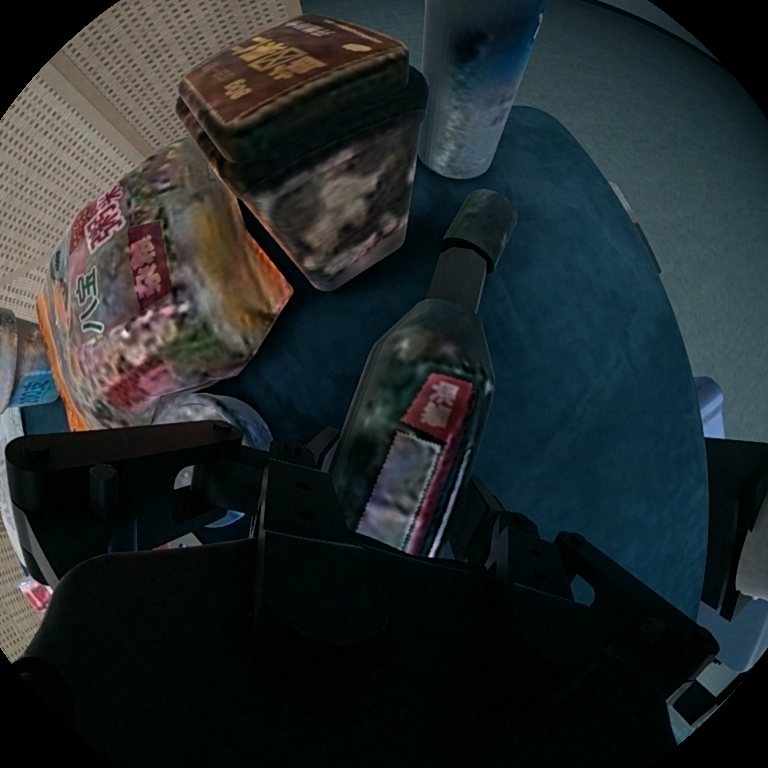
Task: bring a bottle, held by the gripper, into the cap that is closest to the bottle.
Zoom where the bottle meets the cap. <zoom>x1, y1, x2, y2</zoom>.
<zoom>350, 190, 560, 400</zoom>
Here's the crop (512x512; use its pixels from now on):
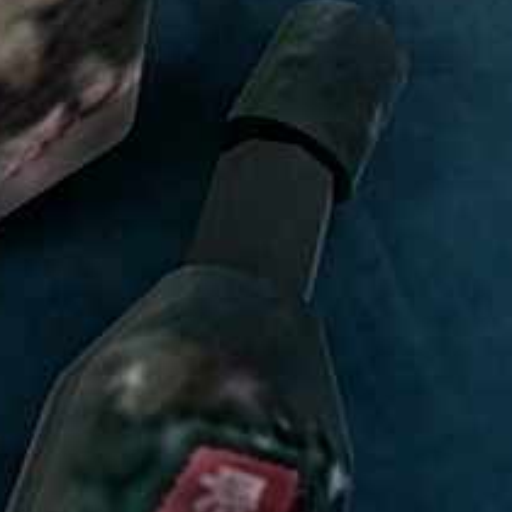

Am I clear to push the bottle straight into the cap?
Not yet. Tilt the bottle's rear end 10° to the left and 10° further from the camera, pivoting on its leading end. Shift the bottle 2.7 mm further from the camera. Then push it straight in.
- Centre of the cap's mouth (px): (285, 163)
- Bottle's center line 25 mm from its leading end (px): (245, 290)
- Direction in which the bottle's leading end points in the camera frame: [0.32, -0.92, 0.21]
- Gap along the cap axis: 5.1 mm
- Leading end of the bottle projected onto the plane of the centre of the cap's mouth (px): (288, 157)
